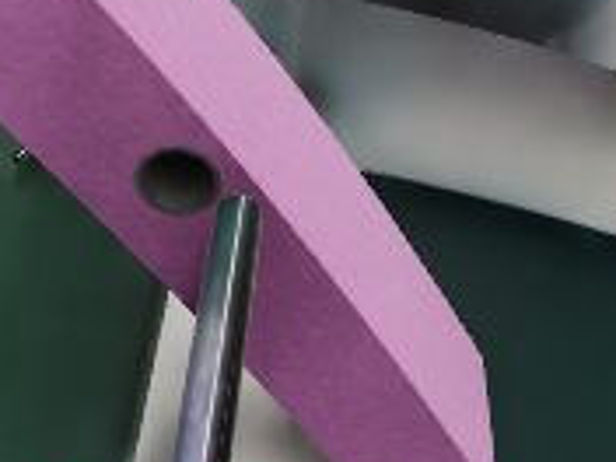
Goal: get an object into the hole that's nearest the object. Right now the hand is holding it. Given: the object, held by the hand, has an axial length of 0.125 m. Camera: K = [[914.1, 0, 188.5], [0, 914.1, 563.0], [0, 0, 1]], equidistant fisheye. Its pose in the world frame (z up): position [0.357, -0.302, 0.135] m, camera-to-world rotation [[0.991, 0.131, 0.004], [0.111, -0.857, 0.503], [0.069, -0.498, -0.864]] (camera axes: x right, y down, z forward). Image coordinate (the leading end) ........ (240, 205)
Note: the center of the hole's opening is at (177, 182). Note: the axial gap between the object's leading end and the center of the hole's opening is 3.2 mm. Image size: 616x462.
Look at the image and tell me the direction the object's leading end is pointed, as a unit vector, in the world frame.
[0.02, 0.99, 0.16]
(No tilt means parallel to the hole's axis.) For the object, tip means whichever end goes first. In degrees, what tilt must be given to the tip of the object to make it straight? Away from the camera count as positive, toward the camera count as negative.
+9°
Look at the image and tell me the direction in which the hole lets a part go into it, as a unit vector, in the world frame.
[0.00, 1.00, 0.00]
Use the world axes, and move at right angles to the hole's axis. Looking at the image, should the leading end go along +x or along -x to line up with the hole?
-x
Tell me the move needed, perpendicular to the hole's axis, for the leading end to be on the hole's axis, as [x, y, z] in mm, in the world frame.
[-7.7, 0.0, 0.0]
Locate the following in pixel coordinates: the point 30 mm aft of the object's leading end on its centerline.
(207, 422)
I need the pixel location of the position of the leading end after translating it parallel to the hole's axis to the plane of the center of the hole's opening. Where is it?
(241, 189)
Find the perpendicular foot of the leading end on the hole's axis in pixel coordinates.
(174, 197)
